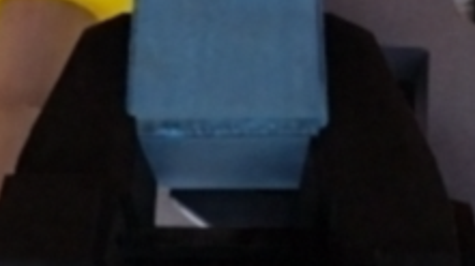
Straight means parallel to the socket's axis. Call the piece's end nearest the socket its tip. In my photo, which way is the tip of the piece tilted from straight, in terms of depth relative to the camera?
Toward the camera

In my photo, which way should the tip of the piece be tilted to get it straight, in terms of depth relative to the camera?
Away from the camera

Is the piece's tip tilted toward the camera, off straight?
Yes.

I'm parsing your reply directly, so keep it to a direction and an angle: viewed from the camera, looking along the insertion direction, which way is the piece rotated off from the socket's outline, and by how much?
counterclockwise 6°

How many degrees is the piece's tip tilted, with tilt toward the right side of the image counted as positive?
-5°

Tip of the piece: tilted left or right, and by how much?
Left by 5°

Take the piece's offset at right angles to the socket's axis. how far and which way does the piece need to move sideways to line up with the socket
21 mm right

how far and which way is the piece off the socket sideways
21 mm left
